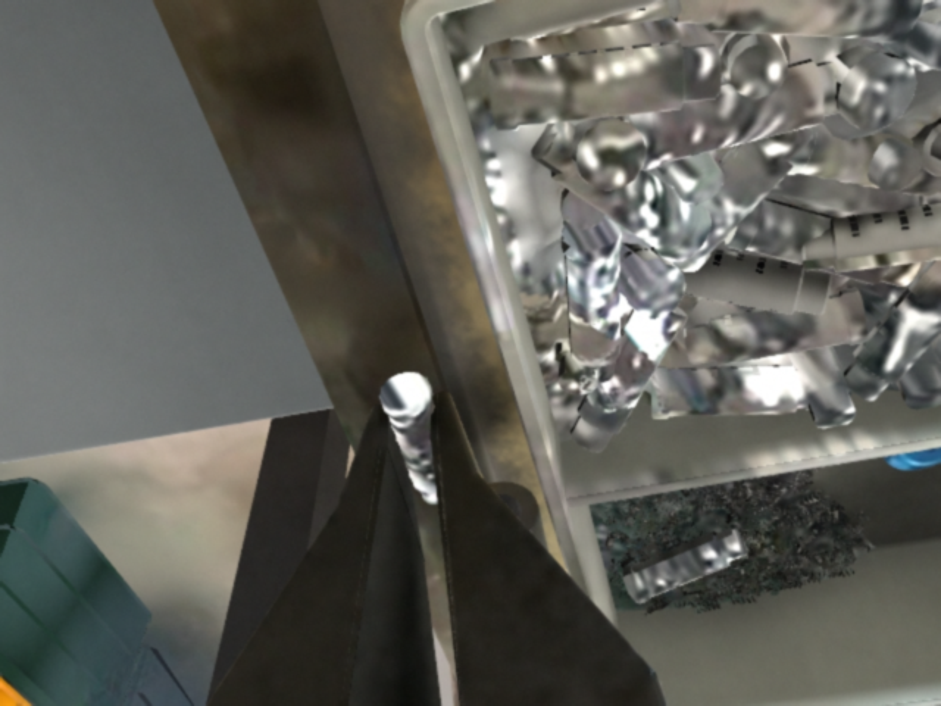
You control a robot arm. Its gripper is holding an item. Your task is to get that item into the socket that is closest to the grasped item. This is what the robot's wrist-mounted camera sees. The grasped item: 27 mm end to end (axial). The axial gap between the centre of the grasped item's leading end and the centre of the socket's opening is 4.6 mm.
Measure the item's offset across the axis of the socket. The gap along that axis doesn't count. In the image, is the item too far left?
Yes
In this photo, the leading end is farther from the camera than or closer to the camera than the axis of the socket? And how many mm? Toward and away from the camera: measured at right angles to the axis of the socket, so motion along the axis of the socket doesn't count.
4.8 mm farther
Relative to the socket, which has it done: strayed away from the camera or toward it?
away
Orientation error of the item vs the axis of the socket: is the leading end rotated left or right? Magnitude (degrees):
1° right
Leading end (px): (438, 492)
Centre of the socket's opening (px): (498, 512)
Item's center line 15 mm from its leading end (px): (420, 437)
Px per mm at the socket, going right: 5.4
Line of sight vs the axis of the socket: 40°
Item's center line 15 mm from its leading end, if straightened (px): (421, 437)
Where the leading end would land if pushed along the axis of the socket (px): (443, 508)
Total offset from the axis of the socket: 10.8 mm
